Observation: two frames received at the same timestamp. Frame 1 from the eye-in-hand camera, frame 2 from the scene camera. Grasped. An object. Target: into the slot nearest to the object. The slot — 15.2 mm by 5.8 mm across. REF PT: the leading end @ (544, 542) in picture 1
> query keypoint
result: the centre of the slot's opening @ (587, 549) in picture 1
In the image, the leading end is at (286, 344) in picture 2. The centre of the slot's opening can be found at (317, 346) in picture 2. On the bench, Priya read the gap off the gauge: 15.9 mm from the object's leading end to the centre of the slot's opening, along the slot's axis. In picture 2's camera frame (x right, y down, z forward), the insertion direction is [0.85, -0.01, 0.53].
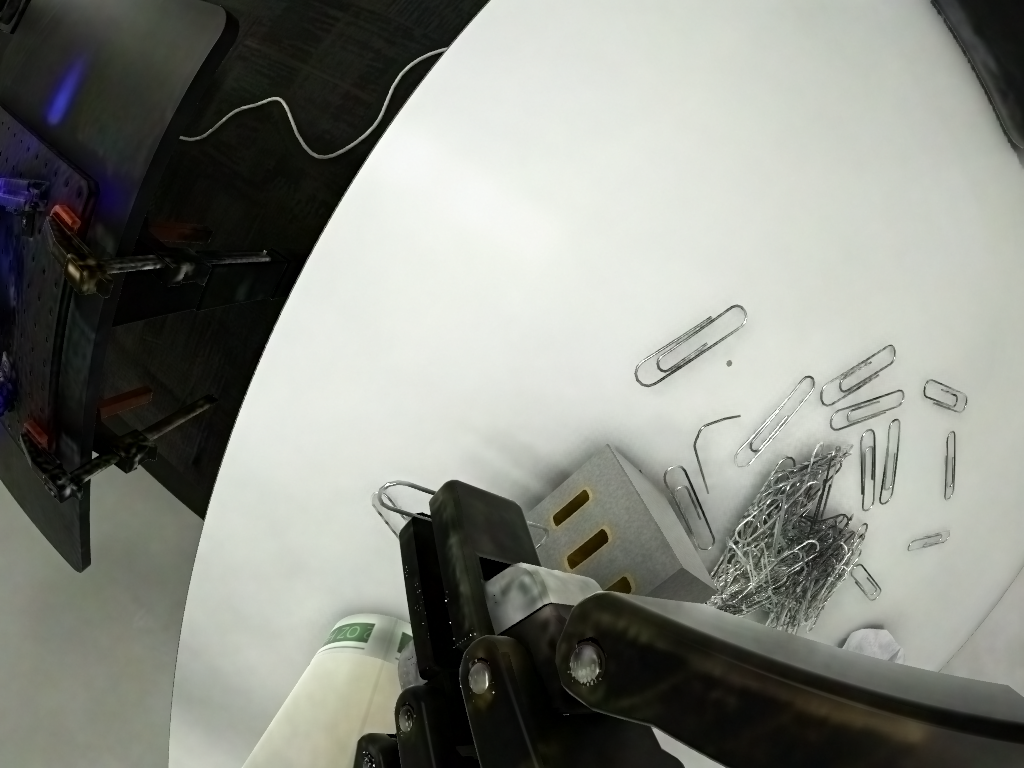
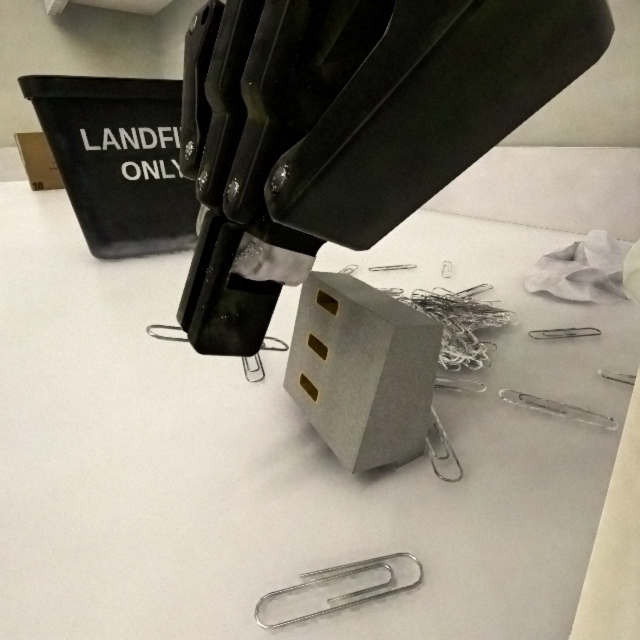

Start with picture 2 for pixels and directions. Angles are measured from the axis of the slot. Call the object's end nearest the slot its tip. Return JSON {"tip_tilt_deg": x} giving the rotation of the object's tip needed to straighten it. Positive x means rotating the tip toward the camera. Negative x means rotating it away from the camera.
{"tip_tilt_deg": 11}
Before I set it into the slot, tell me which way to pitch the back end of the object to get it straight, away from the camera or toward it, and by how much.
Away from the camera by 11°
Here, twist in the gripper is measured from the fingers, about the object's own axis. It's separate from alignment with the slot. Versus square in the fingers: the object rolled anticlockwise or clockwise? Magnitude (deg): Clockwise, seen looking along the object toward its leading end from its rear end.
Anticlockwise, 2°
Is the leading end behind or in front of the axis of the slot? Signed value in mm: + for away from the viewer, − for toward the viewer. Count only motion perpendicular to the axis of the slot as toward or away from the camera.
-4.5
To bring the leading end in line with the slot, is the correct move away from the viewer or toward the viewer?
Away
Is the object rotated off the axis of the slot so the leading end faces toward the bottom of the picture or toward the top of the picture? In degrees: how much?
Down, 7°
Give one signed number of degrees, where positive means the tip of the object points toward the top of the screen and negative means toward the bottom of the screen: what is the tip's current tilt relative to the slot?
-7
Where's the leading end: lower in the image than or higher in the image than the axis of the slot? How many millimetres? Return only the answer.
Higher, 1.2 mm
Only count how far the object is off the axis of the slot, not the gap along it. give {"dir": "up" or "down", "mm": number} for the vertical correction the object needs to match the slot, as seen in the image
{"dir": "down", "mm": 1.2}
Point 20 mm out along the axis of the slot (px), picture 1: (541, 520)
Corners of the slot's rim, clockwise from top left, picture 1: (565, 557), (603, 527), (610, 540), (570, 571)
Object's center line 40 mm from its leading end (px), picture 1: (415, 504)
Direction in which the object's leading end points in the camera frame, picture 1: [0.74, 0.41, 0.53]
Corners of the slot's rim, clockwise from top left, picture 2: (309, 332), (328, 348), (325, 361), (307, 344)
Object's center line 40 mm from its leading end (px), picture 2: (179, 334)
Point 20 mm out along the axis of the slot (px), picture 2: (271, 348)
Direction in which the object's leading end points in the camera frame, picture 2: [0.73, 0.12, 0.67]
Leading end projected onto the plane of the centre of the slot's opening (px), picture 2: (323, 343)
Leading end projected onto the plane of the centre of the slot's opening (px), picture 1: (581, 563)
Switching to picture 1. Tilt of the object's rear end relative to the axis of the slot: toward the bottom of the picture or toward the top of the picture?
Down
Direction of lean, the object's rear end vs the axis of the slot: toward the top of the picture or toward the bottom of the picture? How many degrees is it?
Down, 11°
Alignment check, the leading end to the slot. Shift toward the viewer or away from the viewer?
Away
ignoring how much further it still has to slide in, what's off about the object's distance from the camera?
it's too close
